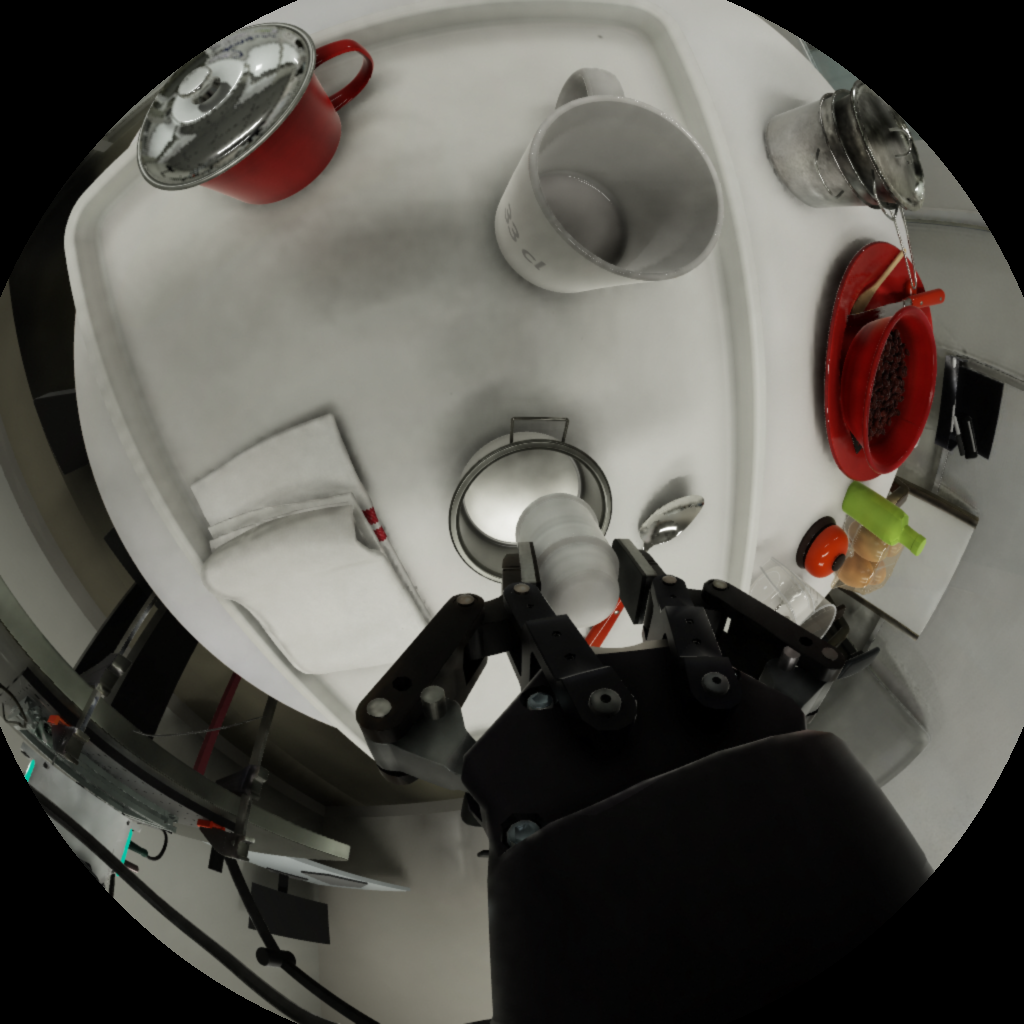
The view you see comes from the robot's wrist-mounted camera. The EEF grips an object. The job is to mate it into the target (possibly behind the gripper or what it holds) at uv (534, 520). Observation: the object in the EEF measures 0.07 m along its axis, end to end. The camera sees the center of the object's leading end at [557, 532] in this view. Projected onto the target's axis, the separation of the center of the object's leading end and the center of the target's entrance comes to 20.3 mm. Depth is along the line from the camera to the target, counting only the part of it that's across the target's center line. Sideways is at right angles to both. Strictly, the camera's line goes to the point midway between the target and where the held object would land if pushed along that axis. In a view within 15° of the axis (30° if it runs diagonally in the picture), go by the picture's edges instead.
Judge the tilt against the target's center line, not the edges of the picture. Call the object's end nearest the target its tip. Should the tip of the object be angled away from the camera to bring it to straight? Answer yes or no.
no
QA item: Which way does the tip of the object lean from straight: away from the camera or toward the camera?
The tip leans 10.6° away from the camera.
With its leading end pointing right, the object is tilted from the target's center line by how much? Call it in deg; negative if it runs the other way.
1.3
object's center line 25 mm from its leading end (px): [565, 552]
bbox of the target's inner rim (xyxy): [458, 450, 605, 579]
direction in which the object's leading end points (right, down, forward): [-0.06, -0.34, 0.94]
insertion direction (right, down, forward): [-0.15, -0.48, 0.86]
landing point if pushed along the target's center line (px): [548, 514]
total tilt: 10.7°
